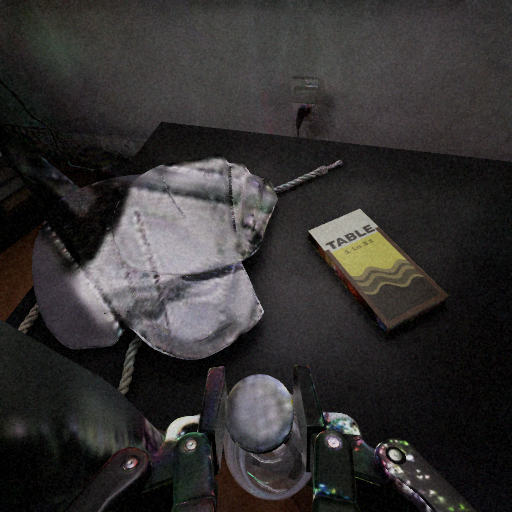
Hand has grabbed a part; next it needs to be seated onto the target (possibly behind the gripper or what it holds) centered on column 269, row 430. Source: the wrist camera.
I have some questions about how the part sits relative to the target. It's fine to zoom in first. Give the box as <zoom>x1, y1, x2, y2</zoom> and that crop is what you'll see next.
<zoom>190, 342, 360, 512</zoom>
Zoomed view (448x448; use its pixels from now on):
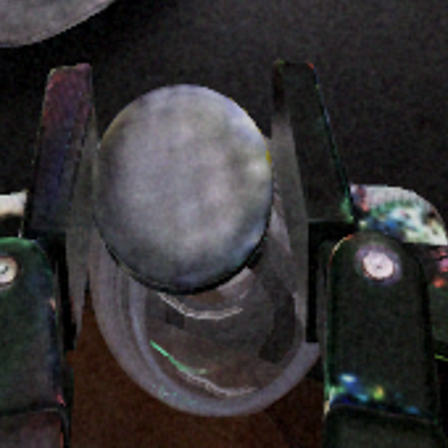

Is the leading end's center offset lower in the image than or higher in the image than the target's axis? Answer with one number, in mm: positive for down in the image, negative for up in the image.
0.1

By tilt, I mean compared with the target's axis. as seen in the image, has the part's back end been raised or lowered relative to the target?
it's been lowered.

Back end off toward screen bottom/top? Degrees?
Toward screen bottom, 8.1°

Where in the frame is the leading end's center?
[182, 189]

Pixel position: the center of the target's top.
[210, 232]

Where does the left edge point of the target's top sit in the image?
[124, 233]

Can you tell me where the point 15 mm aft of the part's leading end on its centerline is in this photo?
[181, 182]

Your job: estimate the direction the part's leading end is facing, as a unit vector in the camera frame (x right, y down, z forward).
[0.02, 0.49, 0.87]

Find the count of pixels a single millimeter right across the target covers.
4.6

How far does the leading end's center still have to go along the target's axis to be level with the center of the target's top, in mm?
Hard to tell when looking along the axis: probably 23 to 45 mm. A look from the side would help.

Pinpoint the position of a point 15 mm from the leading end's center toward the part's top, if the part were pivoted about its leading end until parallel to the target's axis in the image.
[176, 168]

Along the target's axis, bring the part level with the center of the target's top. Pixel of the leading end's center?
[195, 232]
